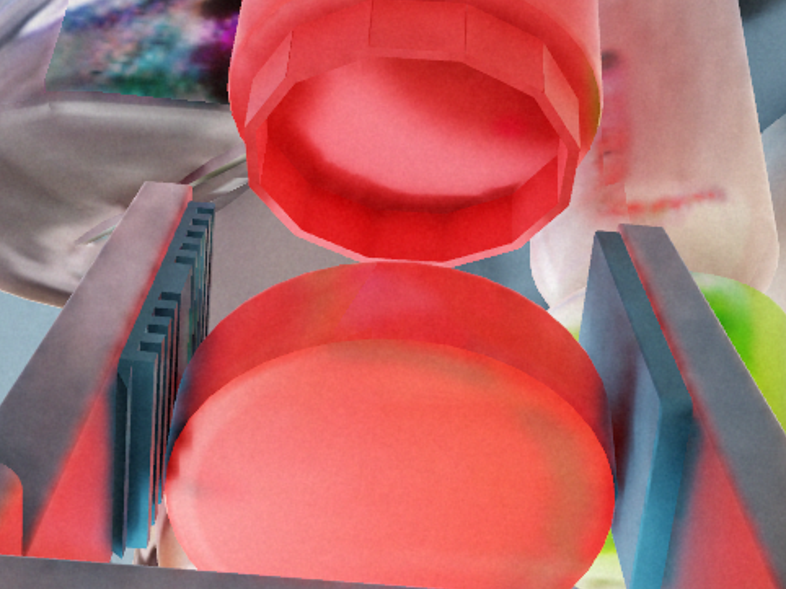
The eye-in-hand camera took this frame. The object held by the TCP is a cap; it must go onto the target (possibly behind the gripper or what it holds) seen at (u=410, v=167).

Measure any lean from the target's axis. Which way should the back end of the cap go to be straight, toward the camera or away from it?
Away from the camera, by 15°.

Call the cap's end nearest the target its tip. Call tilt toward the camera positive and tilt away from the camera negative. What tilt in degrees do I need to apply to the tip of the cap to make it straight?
+15°

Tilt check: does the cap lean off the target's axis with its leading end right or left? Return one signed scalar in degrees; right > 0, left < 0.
-1

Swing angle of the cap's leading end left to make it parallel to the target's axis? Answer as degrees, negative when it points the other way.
-1

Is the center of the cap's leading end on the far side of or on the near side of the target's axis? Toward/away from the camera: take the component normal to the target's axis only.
far side

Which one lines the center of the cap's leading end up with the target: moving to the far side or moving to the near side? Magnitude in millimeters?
5.0 mm to the near side
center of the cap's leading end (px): x=393, y=427
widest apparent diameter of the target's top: 334 px
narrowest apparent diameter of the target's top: 218 px
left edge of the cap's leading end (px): x=176, y=415
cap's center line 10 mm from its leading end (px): x=390, y=496
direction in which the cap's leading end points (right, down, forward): [0.02, -0.58, 0.82]
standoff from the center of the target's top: 33.3 mm
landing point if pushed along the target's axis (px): x=408, y=194
